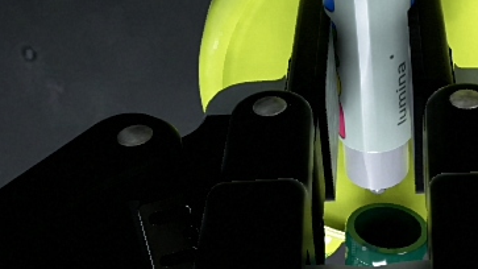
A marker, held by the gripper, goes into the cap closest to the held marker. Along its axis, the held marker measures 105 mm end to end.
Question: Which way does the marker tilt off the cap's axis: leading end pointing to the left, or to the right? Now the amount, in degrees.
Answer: Right, 7 degrees
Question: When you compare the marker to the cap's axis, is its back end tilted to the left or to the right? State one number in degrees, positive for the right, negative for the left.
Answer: -7
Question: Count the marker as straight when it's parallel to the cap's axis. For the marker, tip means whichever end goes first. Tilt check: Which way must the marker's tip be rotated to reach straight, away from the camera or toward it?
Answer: The tip must be rotated 12° toward the camera.
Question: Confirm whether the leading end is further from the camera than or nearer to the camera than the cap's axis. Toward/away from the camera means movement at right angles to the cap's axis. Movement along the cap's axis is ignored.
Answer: Further
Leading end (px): (377, 191)
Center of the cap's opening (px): (387, 227)
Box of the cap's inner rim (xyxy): [354, 206, 421, 248]
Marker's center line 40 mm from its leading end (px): (369, 41)
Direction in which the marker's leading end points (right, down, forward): [0.02, 0.72, 0.69]
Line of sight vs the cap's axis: 53 degrees
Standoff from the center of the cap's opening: 7 mm
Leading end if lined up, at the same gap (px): (391, 200)
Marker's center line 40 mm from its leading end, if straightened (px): (398, 21)
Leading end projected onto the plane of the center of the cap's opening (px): (374, 217)
